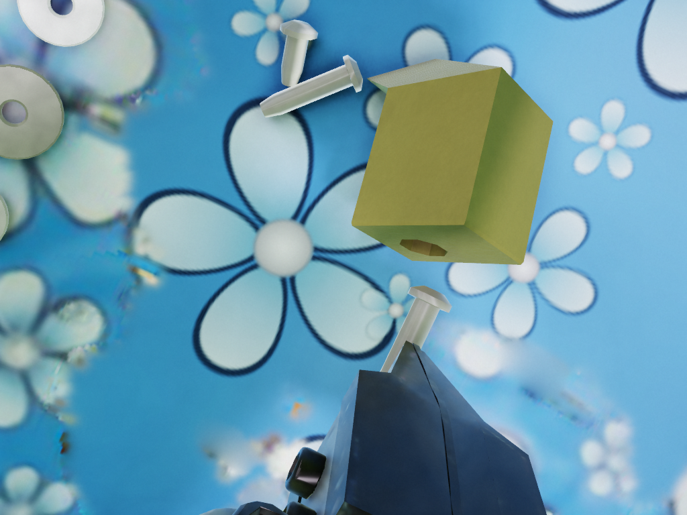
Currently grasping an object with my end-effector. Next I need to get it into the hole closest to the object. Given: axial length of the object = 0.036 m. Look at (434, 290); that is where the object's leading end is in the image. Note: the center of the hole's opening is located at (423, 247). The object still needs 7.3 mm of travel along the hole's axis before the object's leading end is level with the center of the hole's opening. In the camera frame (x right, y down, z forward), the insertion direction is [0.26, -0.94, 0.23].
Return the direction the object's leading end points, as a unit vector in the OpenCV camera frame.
[0.44, -0.90, 0.03]
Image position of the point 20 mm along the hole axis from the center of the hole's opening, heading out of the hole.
(396, 356)
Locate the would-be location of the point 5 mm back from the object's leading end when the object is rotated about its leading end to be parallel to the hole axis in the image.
(427, 317)
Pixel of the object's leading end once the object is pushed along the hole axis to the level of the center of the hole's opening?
(443, 251)
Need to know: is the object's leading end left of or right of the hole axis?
right
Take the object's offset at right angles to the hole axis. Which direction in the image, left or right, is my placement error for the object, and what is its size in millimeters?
Right, 3.6 mm
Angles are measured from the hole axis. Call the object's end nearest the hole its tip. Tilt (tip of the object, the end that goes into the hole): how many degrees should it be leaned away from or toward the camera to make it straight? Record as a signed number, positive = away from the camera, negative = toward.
10°
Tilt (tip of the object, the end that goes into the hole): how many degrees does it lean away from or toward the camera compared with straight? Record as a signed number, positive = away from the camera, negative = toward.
-10°
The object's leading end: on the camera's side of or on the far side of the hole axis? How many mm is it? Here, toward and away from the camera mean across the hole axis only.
0.9 mm to the camera's side
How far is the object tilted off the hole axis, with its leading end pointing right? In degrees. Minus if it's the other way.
12
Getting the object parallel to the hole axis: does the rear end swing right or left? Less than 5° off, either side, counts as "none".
right
